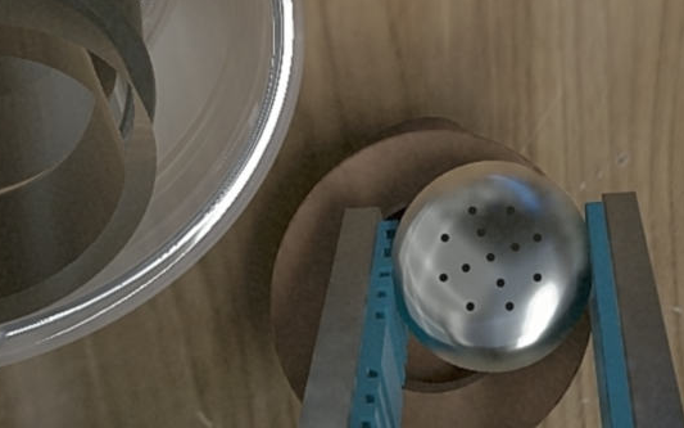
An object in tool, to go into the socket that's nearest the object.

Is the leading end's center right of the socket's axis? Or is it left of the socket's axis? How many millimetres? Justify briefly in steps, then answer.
Leading end at (495, 271), socket at (433, 292)
Gap along the axis ≈ 7.9 mm
Pushed straight in, it lands at (495, 270)
Its miss has a component of 61.3 px right
Scale that way ≈ 5.33 px/mm
Offset = 61.3 / 5.33 = 11.5 mm
=> right, 11.5 mm
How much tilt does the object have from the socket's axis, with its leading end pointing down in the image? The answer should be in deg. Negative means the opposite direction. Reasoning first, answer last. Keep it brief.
Leading end at (495, 271)
20 mm back along its center line: (490, 257)
If it were straight, that would be at (495, 274)
The difference has a component of 17.1 px up in the image
At about 6.53 px/mm, that's 17.1 / 6.53 = 2.6 mm
Its back end leans asin(2.6 / 20) = 7° that way, so its leading end points down in the image
=> 7
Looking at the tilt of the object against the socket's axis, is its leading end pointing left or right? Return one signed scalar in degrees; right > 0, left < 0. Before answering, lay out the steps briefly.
Leading end at (495, 271)
20 mm back along its center line: (490, 257)
If it were straight, that would be at (495, 274)
The difference has a component of 4.8 px left
At about 6.29 px/mm, that's 4.8 / 6.29 = 0.8 mm
Its back end leans asin(0.8 / 20) = 2° that way, so its leading end points right
=> 2
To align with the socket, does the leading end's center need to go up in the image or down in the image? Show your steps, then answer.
Leading end at (495, 271), socket at (433, 292)
Gap along the axis ≈ 7.9 mm
Pushed straight in, it lands at (495, 270)
Its miss has a component of 21.0 px up in the image
Scale that way ≈ 5.55 px/mm
Offset = 21.0 / 5.55 = 3.8 mm
=> down
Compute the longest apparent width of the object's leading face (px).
194 px
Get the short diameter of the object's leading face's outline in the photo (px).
185 px
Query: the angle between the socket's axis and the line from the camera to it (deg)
4°
